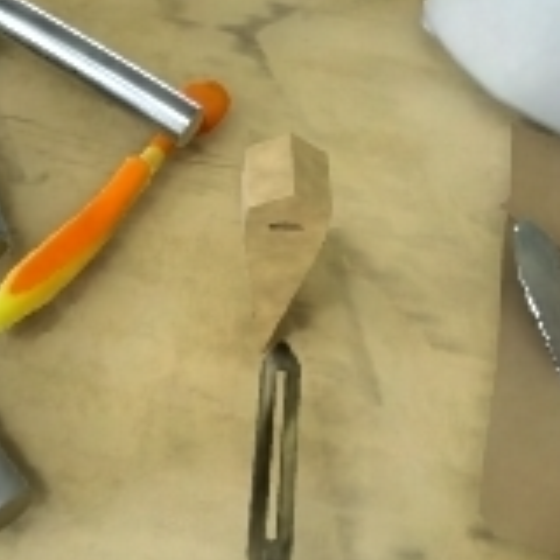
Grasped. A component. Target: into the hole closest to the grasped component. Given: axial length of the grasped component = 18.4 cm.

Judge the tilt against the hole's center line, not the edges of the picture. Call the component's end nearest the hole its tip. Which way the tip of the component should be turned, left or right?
It should be turned to the left.

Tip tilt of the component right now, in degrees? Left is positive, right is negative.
-6°

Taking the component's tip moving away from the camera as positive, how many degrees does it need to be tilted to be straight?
-5°

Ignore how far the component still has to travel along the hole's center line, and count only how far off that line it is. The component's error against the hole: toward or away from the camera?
Toward

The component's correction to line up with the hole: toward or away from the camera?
Away

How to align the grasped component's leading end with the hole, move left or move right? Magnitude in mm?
2.2 mm right

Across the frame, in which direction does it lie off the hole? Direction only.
left

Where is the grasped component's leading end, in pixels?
(283,340)

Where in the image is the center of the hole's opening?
(287,226)

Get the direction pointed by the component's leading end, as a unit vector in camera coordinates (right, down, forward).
[0.06, -0.85, 0.52]

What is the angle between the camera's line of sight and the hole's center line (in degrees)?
50

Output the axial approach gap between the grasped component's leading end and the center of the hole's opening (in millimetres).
41.4

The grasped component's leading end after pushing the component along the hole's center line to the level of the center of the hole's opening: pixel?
(278,215)
